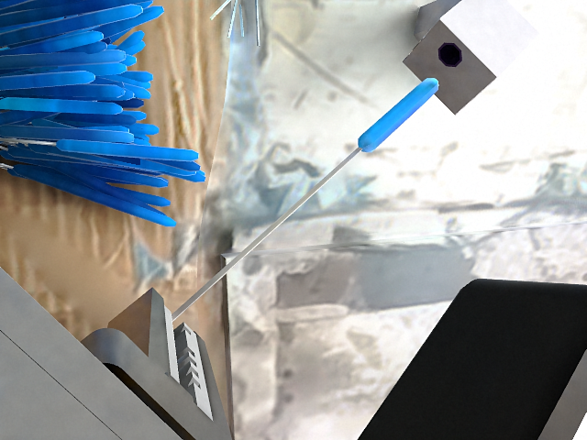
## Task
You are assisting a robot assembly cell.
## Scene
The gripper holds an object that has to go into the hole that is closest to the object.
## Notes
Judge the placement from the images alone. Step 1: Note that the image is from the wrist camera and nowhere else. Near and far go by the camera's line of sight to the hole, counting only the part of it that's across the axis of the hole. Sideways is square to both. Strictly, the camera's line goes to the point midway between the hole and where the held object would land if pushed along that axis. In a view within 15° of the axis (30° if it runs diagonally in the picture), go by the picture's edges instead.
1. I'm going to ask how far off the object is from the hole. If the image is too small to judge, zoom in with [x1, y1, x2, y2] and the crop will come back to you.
[380, 0, 570, 190]
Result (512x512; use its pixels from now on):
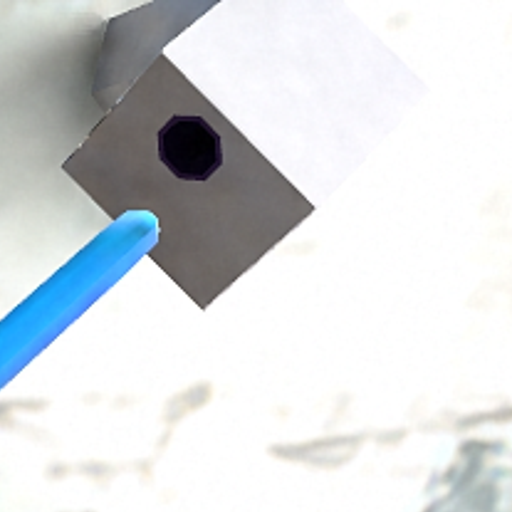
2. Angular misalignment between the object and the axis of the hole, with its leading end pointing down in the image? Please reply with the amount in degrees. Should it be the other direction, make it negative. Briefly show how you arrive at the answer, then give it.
Leading end at [147, 222]
30 mm back along its center line: [20, 336]
If it were straight, that would be at [22, 339]
The difference has a component of 3.2 px up in the image
At about 8.81 px/mm, that's 3.2 / 8.81 = 0.4 mm
Its tail end leans asin(0.4 / 30) = 1° that way, so its leading end points down in the image
So: 1
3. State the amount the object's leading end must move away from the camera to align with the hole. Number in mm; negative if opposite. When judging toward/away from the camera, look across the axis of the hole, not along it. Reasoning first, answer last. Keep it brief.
Leading end at [147, 222], hole at [189, 148]
Gap along the axis ≈ 31.2 mm
Pushed straight in, it lands at [257, 119]
Its miss has a component of 69.9 px towards the camera
Scale that way ≈ 6.45 px/mm
Offset = 69.9 / 6.45 = 10.8 mm
So: 10.8
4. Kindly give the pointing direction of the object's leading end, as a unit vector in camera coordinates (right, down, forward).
[0.61, -0.56, 0.56]
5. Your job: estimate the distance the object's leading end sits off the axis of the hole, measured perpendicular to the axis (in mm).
11.4
